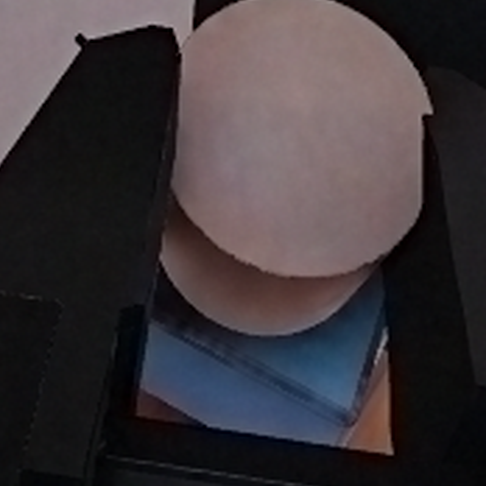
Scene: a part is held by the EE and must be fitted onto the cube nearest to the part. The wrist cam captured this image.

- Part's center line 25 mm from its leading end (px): [291, 136]
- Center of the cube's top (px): [285, 252]
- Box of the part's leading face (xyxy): [149, 92, 375, 336]
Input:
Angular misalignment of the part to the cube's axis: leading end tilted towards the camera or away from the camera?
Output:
Away
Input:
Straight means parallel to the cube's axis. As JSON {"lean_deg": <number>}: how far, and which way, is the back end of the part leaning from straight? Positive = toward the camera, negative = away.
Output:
{"lean_deg": 9}
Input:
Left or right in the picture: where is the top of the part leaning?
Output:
Right
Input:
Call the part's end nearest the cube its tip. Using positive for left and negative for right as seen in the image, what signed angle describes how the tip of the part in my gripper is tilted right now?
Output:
4°
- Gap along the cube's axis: 10 mm
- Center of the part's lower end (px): [263, 204]
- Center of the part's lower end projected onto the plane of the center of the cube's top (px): [256, 240]
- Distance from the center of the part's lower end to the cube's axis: 4 mm
